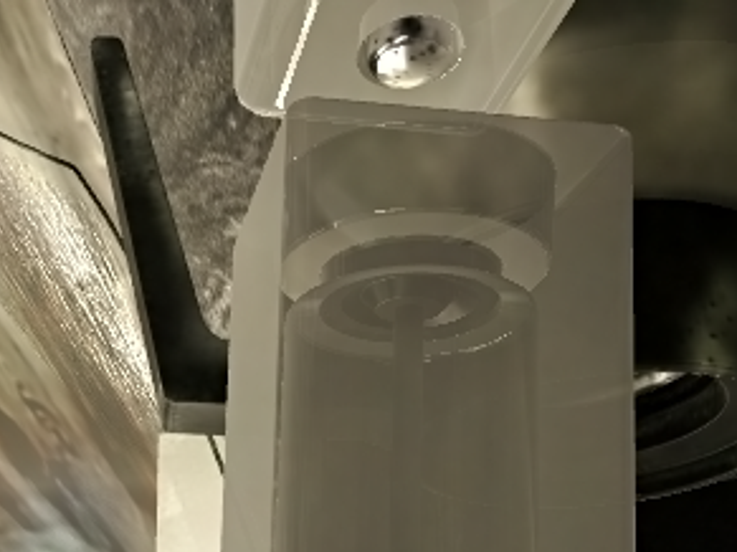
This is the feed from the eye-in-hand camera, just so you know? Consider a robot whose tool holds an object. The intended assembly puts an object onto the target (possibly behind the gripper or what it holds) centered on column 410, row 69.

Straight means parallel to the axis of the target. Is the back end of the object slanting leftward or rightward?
It slants leftward.
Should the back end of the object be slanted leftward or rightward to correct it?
It should be slanted rightward.
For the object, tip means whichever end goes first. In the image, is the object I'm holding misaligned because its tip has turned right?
Yes
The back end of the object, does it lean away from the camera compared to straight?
Yes
